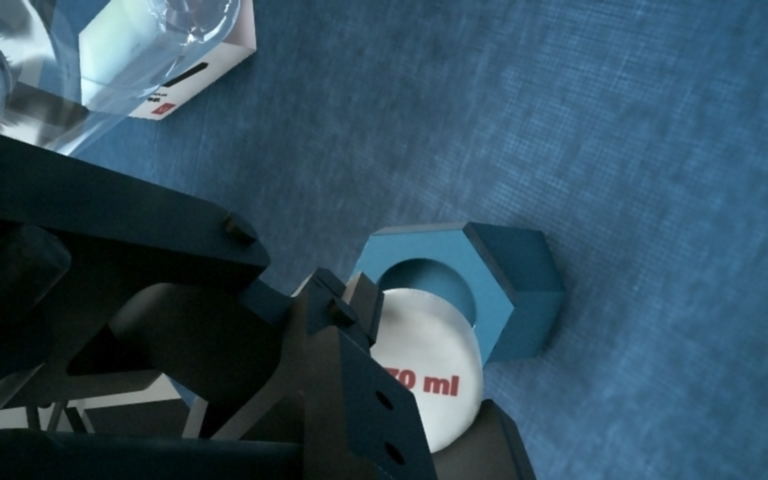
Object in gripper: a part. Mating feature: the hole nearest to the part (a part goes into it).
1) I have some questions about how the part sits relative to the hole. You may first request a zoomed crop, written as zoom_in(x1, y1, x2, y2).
zoom_in(270, 150, 600, 480)
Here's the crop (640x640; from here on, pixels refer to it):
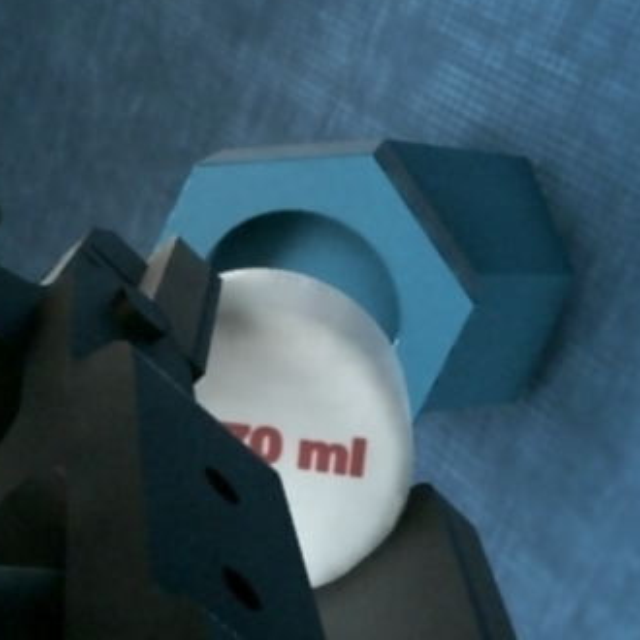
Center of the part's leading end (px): [268, 398]
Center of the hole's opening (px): [294, 312]
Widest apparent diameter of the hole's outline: 212 px
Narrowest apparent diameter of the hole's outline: 201 px
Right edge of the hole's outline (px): [400, 317]
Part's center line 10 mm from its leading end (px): [263, 433]
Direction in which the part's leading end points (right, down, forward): [0.09, -0.23, 0.97]
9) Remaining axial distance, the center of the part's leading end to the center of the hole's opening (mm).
Hard to tell from nearly end-on: probably 53 to 77 mm. A side view would settle it.
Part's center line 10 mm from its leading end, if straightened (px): [255, 422]
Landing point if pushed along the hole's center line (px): [326, 290]
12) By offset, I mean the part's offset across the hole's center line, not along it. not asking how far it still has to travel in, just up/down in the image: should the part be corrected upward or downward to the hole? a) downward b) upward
a
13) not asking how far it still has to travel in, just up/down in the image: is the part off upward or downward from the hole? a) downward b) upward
b
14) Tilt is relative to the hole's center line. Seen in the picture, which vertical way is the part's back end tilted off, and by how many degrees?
Down, 7.0°
